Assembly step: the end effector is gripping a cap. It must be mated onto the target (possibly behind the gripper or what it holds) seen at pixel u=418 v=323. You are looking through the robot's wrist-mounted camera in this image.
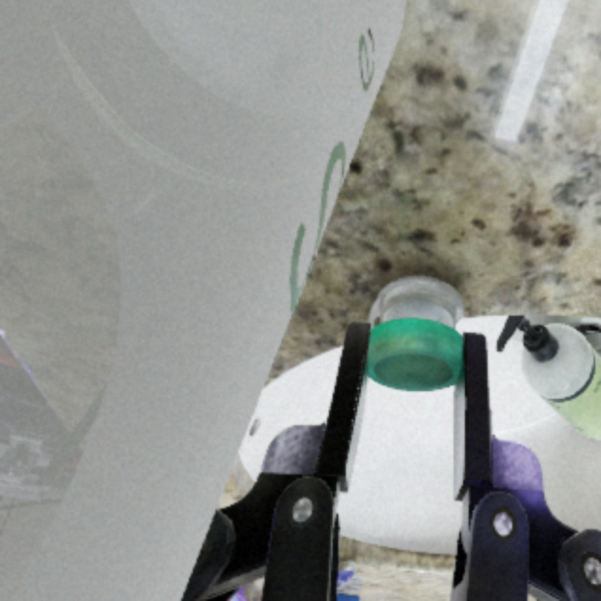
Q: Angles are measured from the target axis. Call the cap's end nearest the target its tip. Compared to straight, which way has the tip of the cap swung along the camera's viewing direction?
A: Toward the camera
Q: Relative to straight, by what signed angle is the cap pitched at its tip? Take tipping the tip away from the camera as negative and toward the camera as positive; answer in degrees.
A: +6.6°
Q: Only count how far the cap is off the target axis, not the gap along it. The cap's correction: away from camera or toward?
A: Away from the camera.
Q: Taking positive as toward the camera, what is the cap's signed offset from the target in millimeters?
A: +7.3 mm
